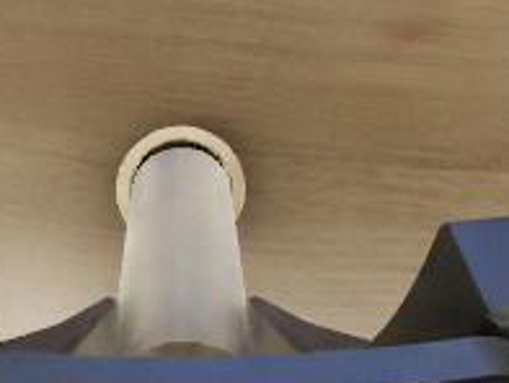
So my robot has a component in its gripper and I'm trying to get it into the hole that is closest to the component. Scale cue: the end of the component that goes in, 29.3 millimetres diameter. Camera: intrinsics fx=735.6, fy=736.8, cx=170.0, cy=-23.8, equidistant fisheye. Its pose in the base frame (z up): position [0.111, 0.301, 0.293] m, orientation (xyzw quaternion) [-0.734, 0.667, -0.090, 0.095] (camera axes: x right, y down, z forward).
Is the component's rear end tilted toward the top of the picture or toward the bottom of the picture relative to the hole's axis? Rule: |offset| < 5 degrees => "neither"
down
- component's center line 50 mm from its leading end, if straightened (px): [185, 197]
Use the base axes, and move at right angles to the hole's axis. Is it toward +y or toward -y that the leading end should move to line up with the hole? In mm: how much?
-y, 0.1 mm
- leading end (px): [181, 191]
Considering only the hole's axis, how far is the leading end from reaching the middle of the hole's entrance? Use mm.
Can't tell exactly from nearly end-on: about 5 to 30 mm. A look from the side would help.
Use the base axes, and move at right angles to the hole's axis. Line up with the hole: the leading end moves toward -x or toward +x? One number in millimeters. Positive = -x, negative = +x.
-0.1
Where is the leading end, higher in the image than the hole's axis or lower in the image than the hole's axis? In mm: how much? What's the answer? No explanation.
lower, 0.1 mm
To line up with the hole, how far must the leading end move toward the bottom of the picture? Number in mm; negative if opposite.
-0.1
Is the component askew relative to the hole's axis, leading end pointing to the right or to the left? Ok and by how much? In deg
right, 1 degree
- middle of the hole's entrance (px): [181, 189]
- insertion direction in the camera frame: [-0.01, 0.26, 0.97]
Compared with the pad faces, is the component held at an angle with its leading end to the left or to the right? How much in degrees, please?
0 degrees
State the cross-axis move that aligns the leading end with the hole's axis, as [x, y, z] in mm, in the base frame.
[0.1, -0.1, 0.0]
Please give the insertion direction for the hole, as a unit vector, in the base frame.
[0.00, 0.00, -1.00]
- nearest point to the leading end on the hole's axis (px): [181, 190]
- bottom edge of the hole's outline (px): [181, 241]
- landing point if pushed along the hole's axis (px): [180, 190]
